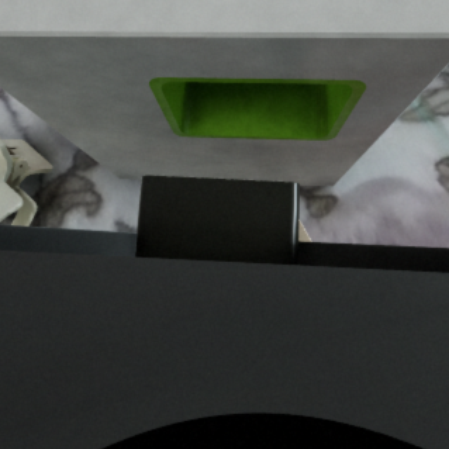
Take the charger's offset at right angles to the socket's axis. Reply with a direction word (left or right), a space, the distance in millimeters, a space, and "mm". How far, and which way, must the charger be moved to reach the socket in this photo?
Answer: right 7.9 mm
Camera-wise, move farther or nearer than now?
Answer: Nearer
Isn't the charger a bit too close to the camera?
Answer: No
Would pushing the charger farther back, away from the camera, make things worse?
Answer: Yes
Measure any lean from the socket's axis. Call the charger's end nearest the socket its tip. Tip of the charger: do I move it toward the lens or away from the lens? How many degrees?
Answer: Away from the lens, 6°
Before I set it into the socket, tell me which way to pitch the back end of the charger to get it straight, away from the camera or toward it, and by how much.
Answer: Toward the camera by 6°
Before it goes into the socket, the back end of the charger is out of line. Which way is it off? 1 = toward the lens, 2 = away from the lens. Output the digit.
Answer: 2
